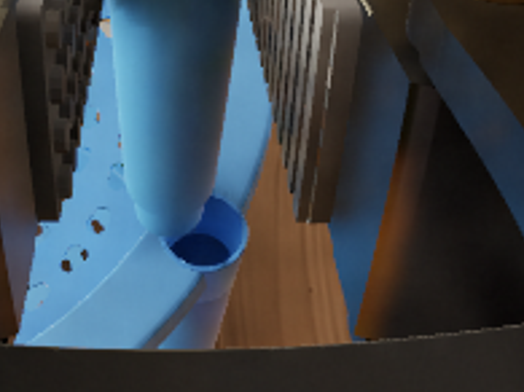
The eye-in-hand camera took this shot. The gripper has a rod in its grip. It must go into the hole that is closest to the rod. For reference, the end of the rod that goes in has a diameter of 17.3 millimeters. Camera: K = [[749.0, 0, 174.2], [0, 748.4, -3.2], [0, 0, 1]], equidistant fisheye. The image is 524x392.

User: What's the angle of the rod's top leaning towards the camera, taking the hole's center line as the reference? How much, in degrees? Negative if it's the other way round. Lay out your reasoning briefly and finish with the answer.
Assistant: Bottom at (169, 207)
50 mm back along its center line: (172, 106)
If it were straight, that would be at (171, 106)
The difference has a component of 0.0 px farther from the camera
At about 4.3 px/mm, that's 0.0 / 4.3 = 0.0 mm
Its top leans asin(0.0 / 50) = 0° that way
Answer: 0

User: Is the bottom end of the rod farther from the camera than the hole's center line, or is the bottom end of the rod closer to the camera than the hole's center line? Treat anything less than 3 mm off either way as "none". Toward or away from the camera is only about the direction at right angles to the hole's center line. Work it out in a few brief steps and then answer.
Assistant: Bottom at (169, 207), hole at (203, 230)
Gap along the axis ≈ 2.1 mm
Pushed straight in, it lands at (169, 210)
Its miss has a component of 17.4 px farther from the camera
Scale that way ≈ 3.56 px/mm
Offset = 17.4 / 3.56 = 4.9 mm
Answer: farther

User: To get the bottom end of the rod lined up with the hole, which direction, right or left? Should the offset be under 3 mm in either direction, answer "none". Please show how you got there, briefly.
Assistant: Bottom at (169, 207), hole at (203, 230)
Gap along the axis ≈ 2.1 mm
Pushed straight in, it lands at (169, 210)
Its miss has a component of 35.8 px left
Scale that way ≈ 3.91 px/mm
Offset = 35.8 / 3.91 = 9.2 mm
Answer: right

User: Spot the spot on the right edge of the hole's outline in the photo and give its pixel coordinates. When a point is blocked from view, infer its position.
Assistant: (241, 233)

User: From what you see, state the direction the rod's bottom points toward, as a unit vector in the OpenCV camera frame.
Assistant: [-0.02, 0.64, 0.77]

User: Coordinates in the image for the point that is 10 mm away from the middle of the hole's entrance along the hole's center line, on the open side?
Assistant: (205, 215)
